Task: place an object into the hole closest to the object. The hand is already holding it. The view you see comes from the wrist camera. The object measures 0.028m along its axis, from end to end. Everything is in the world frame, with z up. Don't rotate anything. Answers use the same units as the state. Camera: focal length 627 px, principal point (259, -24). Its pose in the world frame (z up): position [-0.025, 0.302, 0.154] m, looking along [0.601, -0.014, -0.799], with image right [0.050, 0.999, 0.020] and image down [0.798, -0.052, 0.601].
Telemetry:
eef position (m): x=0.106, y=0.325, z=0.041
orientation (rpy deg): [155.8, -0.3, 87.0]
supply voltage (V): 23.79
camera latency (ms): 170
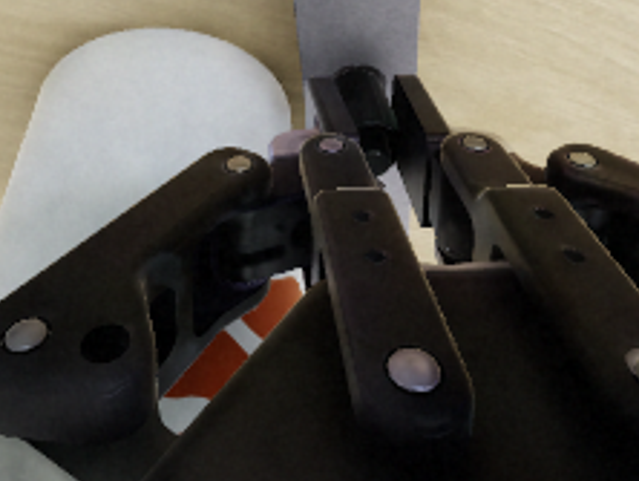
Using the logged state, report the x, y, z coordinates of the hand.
x=0.106, y=0.325, z=0.041

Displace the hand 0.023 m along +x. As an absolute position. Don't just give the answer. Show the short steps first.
Now at x=0.106, y=0.325, z=0.041
Move by x=0.023, y=0.000, z=0.000
x: 0.106 + 0.023 = 0.129
y: 0.325 + 0.000 = 0.325
z: 0.041 + 0.000 = 0.041
Answer: x=0.129, y=0.325, z=0.041

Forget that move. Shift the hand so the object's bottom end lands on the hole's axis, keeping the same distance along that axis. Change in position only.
x=0.004, y=0.001, z=0.000

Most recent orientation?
[155.8, -0.3, 87.0]
